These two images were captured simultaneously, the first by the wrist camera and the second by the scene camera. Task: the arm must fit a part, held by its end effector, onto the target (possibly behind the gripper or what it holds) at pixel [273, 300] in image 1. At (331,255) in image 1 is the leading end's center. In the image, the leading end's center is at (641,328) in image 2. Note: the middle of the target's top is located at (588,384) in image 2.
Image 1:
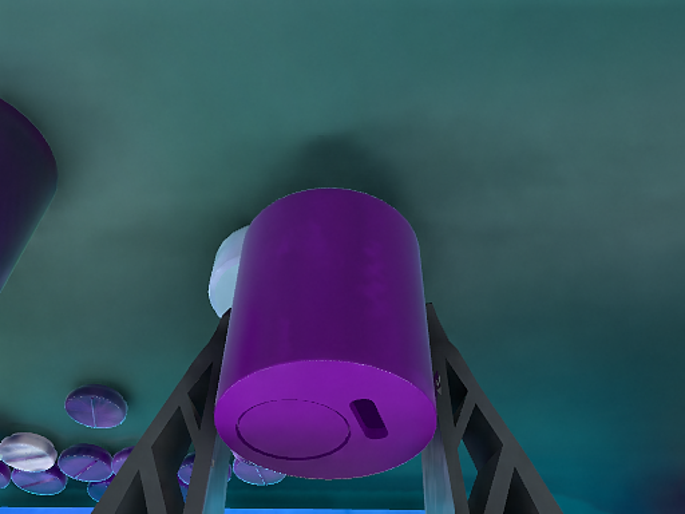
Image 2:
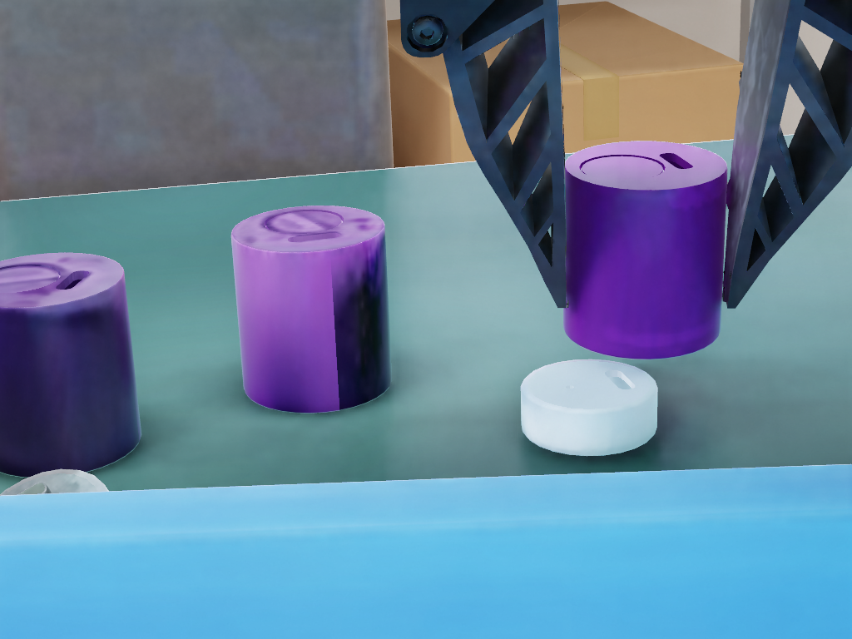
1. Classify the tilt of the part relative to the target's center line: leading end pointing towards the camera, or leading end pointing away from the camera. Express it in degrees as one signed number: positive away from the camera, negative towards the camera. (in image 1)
-2
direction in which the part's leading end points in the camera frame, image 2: [0.03, 0.92, 0.39]
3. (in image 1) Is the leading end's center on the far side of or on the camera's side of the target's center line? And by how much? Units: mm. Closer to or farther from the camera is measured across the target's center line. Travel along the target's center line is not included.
camera's side, 15.6 mm
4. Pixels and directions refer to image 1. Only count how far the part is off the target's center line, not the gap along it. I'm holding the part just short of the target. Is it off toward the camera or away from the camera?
It's off toward the camera.
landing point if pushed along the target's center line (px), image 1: (331,238)
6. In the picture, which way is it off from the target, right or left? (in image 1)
right
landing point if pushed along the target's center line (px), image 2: (641,350)
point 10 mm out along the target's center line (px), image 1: (267,344)
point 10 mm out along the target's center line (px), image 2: (588,328)
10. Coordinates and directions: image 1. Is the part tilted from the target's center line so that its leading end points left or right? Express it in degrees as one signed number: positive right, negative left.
-1
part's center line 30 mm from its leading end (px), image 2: (645,164)
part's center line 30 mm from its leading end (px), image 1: (325,426)
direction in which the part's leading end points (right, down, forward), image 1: [0.01, -0.70, 0.71]
